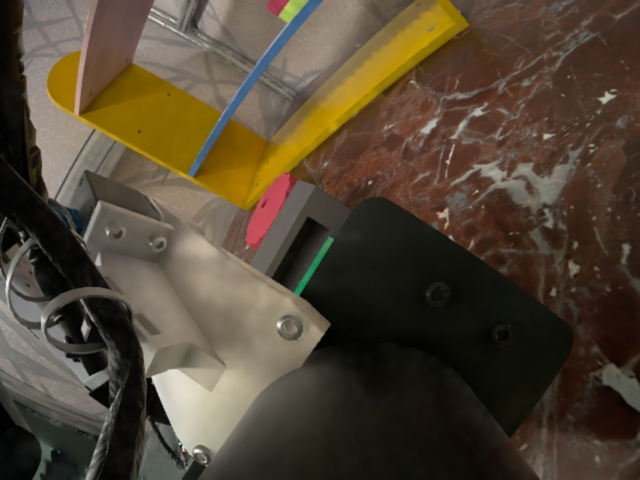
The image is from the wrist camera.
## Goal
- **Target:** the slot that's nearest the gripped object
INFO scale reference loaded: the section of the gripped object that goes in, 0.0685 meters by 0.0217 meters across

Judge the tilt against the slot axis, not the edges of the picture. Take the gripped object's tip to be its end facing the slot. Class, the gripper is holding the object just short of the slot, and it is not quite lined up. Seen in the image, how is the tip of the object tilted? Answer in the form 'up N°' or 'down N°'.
down 5°

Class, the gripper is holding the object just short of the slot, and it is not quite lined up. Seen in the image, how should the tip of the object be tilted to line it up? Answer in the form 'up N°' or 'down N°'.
up 5°

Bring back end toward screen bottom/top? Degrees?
Toward screen bottom, 5°

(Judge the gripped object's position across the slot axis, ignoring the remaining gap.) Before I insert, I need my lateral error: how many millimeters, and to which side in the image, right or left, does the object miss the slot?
13 mm, right

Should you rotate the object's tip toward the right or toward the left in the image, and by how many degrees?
Toward the left, 7°

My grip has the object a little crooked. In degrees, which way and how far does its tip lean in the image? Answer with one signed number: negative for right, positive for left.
-7°

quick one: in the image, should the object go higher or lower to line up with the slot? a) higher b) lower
a
